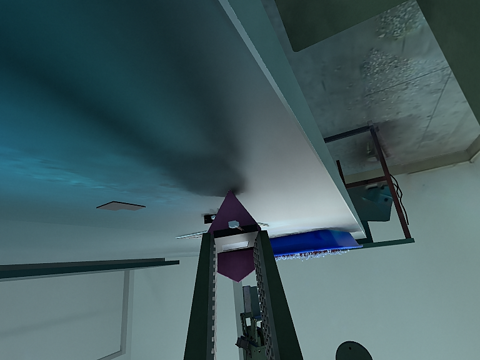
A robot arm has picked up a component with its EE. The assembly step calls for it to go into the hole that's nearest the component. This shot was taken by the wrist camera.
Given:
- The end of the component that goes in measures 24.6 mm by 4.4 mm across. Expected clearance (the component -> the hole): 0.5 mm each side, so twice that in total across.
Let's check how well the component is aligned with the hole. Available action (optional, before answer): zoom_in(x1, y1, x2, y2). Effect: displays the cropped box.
zoom_in(190, 200, 290, 300)
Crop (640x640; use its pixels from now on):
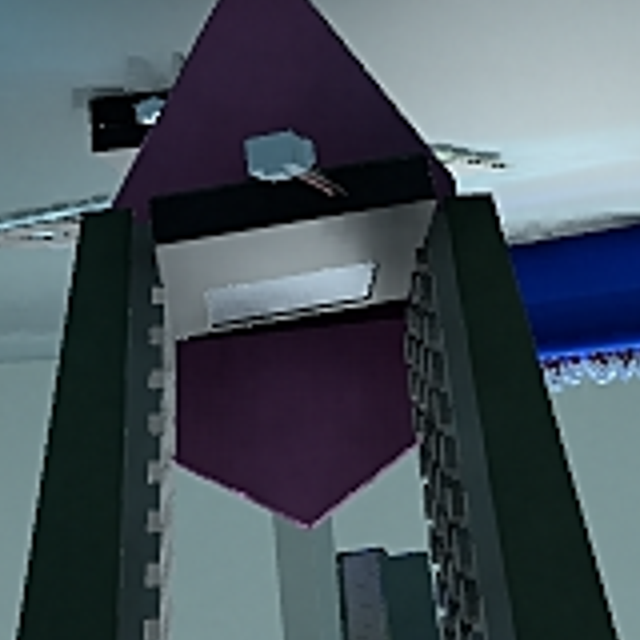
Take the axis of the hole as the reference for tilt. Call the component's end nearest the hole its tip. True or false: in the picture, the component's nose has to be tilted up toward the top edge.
True
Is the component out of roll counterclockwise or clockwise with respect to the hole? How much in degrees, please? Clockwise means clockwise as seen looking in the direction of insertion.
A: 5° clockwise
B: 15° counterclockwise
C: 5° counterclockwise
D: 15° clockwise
C
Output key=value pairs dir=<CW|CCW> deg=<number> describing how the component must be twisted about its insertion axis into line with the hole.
dir=CW deg=5
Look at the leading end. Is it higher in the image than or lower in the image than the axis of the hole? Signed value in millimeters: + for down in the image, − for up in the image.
-0.3
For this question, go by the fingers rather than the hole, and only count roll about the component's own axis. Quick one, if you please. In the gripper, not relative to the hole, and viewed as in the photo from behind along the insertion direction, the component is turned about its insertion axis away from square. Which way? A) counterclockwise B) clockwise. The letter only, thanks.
A
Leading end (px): (286, 297)
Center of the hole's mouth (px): (288, 304)
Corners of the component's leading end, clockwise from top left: (164, 296), (398, 256), (407, 297), (170, 339)
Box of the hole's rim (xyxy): [167, 264, 410, 344]
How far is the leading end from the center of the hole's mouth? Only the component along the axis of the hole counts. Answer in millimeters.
Unclear from nearly end-on: roughly 0 to 16 mm. A look from the side would settle it.
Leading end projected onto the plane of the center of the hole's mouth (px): (291, 300)
